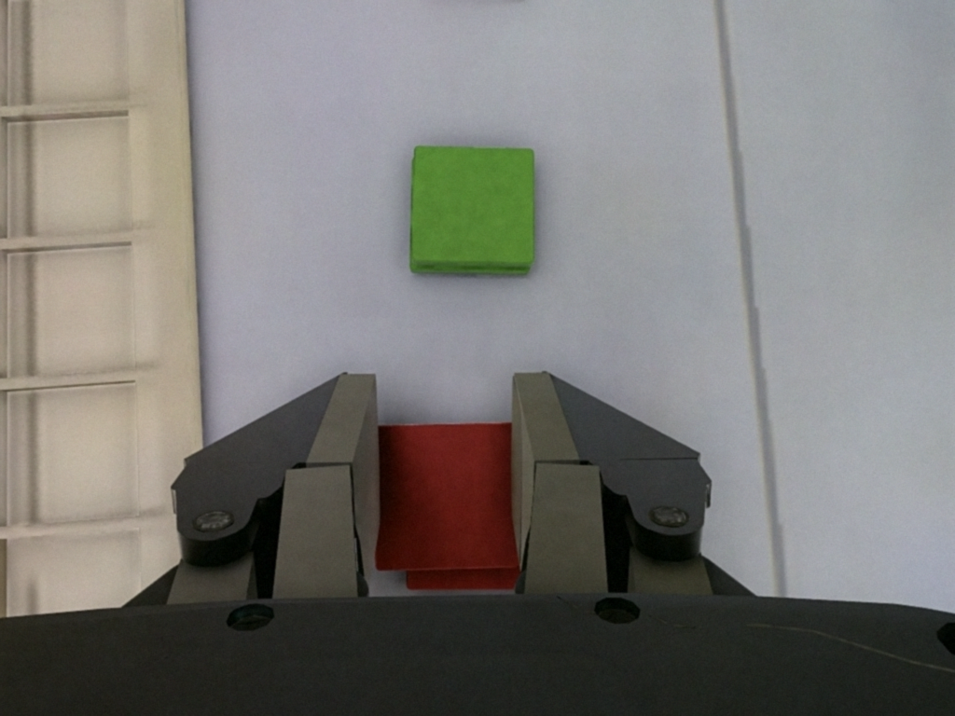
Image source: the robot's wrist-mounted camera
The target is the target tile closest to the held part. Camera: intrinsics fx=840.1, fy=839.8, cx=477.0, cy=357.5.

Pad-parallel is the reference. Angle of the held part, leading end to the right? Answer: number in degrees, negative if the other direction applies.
0
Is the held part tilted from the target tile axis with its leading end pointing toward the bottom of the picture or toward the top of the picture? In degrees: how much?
Up, 7°
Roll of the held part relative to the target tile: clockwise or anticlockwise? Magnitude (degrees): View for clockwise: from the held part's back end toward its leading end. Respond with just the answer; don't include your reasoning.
Anticlockwise, 2°
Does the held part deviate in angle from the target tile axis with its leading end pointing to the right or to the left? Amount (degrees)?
0°
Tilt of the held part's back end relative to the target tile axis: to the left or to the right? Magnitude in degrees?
0°
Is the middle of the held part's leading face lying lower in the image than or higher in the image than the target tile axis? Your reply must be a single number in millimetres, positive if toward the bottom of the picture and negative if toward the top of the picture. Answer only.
-5.6
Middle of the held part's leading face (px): (446, 494)
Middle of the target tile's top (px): (471, 524)
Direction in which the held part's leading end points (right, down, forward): [-0.03, 0.05, 1.00]
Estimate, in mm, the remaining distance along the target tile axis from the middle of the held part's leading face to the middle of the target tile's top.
Hard to tell from nearly end-on: probably 4 to 22 mm. A side view would help.
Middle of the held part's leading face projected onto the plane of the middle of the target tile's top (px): (446, 495)
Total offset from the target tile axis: 7.5 mm
